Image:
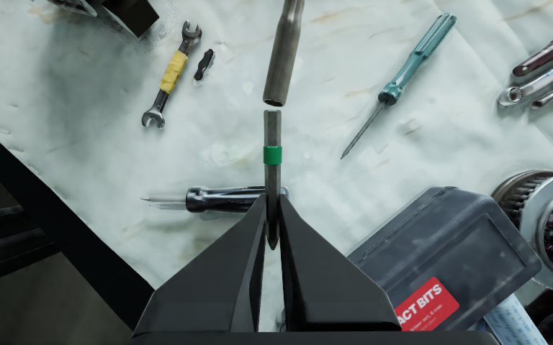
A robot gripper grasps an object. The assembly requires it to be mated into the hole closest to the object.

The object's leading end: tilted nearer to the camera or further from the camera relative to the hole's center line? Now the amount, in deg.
nearer, 10°
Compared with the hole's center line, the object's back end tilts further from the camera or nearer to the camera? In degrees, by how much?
further, 10°
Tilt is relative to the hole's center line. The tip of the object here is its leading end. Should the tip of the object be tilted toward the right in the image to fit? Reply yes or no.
yes
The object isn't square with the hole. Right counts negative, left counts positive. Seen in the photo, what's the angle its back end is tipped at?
-12°
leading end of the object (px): (272, 110)
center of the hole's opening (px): (273, 103)
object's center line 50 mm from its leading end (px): (272, 199)
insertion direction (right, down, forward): [0.21, -0.98, -0.07]
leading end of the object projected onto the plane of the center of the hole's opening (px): (273, 103)
